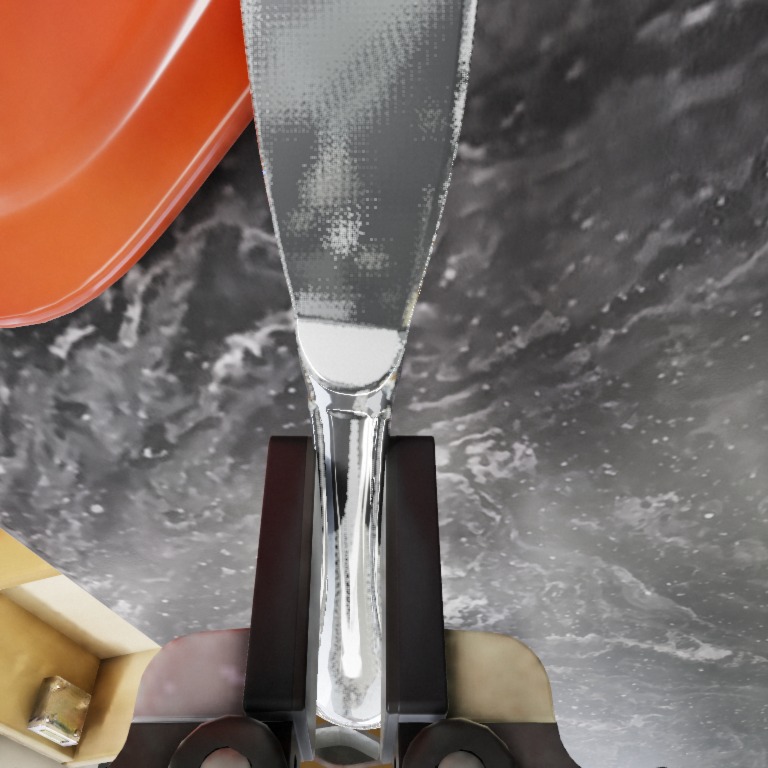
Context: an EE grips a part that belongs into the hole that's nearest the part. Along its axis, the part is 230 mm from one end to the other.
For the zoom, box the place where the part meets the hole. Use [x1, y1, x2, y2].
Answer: [220, 488, 500, 768]
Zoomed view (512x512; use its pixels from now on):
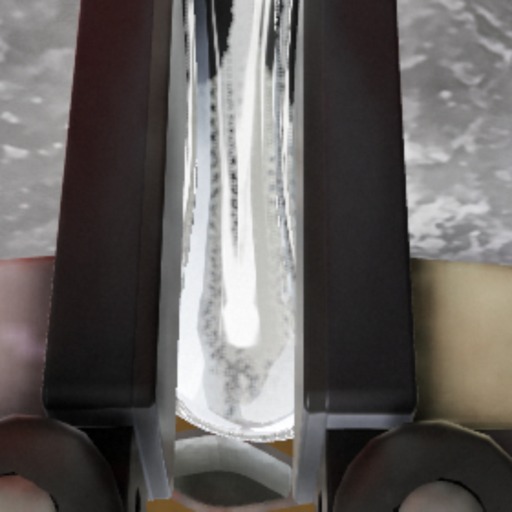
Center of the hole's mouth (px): (219, 470)
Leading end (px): (241, 426)
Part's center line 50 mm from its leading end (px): (236, 233)
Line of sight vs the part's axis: 21°
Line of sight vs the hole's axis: 19°
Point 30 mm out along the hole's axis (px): (208, 388)
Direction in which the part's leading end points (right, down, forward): [-0.02, 0.71, 0.70]
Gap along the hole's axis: 29 mm
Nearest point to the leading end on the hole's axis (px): (208, 390)
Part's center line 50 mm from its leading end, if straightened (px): (222, 236)
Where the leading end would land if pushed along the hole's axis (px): (248, 504)
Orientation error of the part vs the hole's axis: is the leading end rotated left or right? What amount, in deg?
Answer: Left, 2°
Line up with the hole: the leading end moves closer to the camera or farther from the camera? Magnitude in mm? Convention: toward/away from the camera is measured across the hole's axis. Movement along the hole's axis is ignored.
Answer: Farther, 5 mm
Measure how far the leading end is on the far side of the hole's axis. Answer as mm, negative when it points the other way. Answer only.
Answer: -5
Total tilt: 2°
